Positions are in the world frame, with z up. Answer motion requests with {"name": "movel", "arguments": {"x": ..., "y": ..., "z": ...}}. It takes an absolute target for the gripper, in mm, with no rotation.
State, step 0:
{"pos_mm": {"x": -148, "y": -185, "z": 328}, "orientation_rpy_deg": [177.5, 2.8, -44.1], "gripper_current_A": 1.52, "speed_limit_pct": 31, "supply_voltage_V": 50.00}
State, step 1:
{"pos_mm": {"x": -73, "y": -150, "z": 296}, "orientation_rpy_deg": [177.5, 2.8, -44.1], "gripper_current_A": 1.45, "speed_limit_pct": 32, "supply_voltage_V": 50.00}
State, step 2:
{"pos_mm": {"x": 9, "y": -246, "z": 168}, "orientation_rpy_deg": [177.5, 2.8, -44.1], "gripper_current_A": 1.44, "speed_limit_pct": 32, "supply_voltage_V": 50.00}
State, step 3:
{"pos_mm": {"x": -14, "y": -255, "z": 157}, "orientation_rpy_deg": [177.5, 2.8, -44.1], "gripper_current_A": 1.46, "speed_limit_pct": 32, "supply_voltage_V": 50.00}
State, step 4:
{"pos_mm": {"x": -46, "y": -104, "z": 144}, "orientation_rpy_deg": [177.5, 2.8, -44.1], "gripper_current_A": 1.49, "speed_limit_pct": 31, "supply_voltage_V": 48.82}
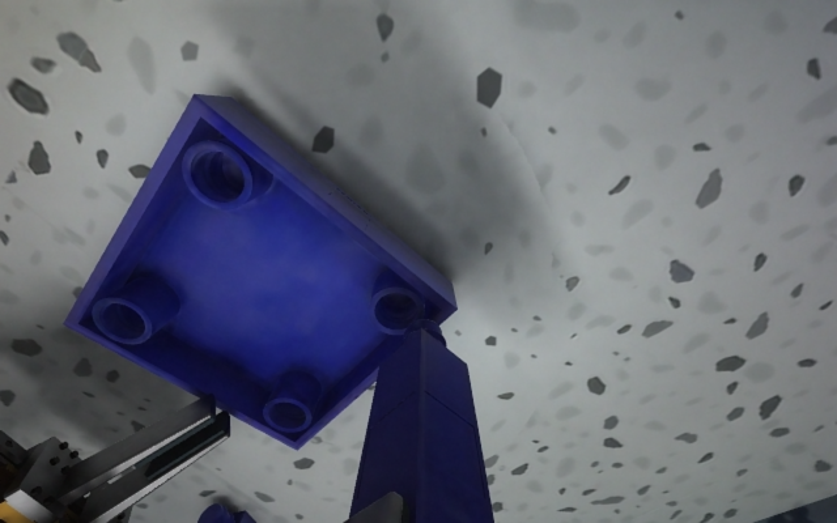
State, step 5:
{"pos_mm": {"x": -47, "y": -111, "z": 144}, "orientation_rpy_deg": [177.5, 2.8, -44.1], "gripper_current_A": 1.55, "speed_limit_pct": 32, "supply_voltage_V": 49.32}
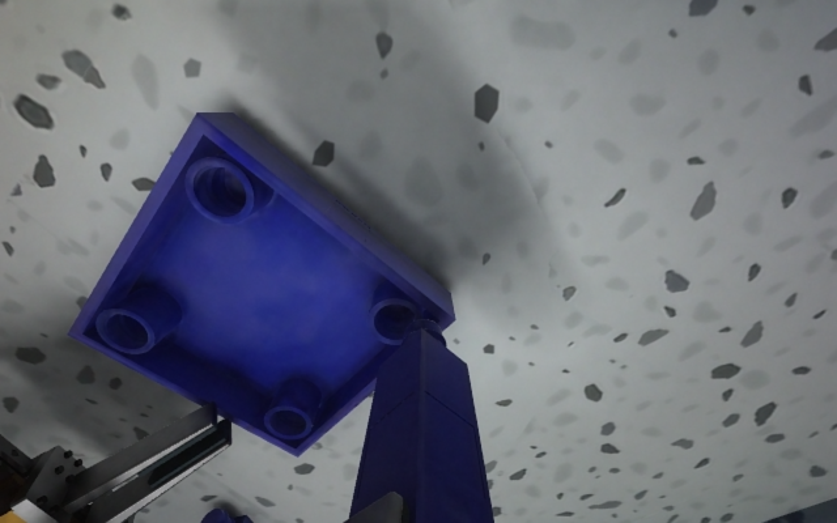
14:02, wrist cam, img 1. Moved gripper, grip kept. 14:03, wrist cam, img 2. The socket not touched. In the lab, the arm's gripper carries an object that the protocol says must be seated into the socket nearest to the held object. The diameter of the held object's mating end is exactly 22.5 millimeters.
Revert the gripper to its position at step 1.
{"name": "movel", "arguments": {"x": -73, "y": -150, "z": 296}}
